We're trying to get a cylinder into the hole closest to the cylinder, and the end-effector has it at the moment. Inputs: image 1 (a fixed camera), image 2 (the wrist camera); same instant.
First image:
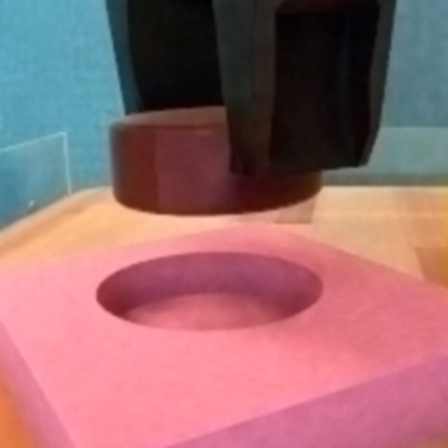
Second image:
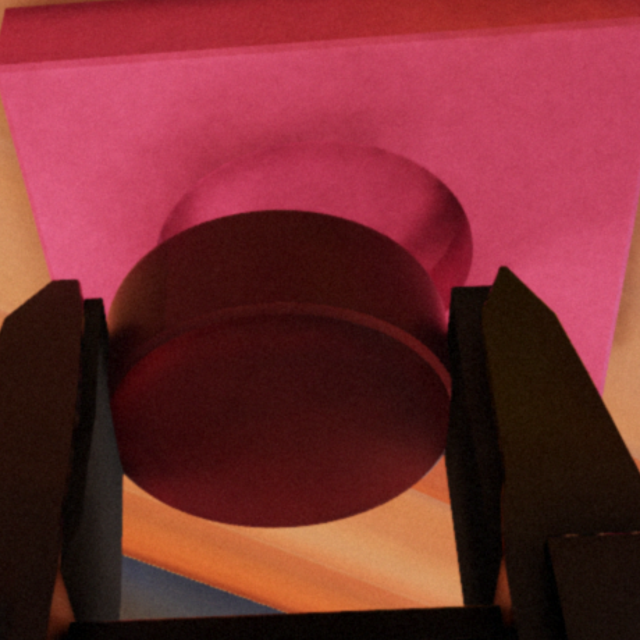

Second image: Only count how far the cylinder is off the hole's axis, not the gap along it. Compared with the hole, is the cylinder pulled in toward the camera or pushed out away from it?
Pulled in
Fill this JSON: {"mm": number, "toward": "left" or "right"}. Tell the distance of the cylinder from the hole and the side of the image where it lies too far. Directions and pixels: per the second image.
{"mm": 6, "toward": "left"}
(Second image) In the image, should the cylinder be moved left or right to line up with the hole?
Right
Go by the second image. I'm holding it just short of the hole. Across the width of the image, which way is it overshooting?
To the left.
